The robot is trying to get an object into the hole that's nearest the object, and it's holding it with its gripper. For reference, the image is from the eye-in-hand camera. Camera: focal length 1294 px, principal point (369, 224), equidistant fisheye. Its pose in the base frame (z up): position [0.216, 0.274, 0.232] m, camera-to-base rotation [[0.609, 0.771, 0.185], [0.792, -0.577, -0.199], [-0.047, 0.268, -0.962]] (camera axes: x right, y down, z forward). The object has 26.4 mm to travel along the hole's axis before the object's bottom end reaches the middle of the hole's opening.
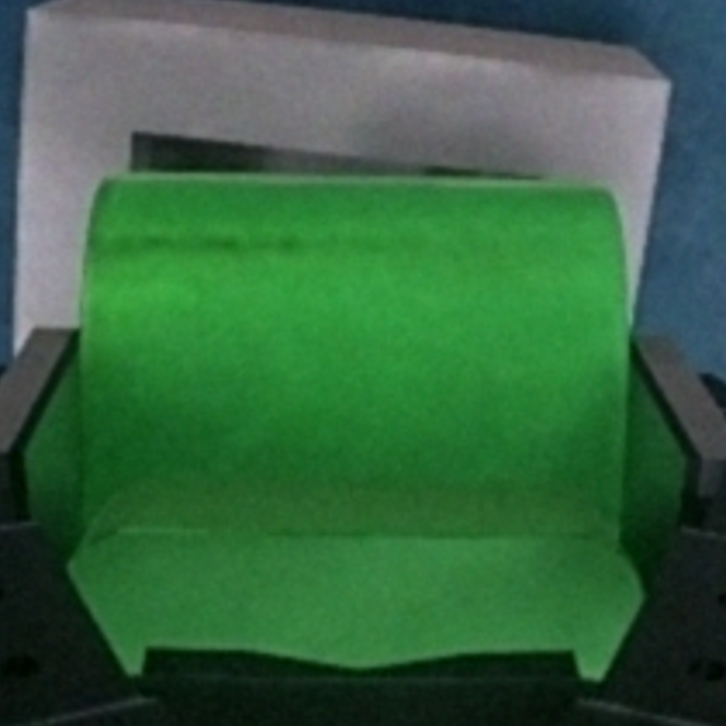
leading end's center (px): (350, 399)
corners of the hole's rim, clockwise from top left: (131, 130), (551, 179), (491, 550), (113, 503)
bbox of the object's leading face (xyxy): [127, 171, 579, 606]
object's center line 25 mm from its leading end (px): (352, 444)
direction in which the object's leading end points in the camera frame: [-0.02, -0.08, 1.00]
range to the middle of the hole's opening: 20.7 cm
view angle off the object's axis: 13 deg
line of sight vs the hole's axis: 22 deg
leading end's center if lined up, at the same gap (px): (303, 419)
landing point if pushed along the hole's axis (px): (360, 333)
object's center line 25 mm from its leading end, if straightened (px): (337, 479)

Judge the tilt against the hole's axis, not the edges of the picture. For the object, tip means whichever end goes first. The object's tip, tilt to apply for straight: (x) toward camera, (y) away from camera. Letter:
x

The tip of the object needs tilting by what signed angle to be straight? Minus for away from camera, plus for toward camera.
+11°

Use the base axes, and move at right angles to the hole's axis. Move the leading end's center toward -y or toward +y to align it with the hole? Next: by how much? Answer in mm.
7.2 mm -y

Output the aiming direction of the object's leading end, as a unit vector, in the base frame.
[0.10, -0.17, -0.98]

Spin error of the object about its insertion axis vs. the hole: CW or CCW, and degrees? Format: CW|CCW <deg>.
CCW 5

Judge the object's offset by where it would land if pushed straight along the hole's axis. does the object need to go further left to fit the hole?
yes

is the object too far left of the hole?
no

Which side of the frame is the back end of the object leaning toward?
Right

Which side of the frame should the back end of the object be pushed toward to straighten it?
Left

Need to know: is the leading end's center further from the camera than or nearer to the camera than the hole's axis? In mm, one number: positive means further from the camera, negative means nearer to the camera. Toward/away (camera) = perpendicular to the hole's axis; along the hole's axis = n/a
-4.5

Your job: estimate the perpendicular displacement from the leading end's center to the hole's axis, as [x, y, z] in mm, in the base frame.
[-1.4, -7.2, 0.0]
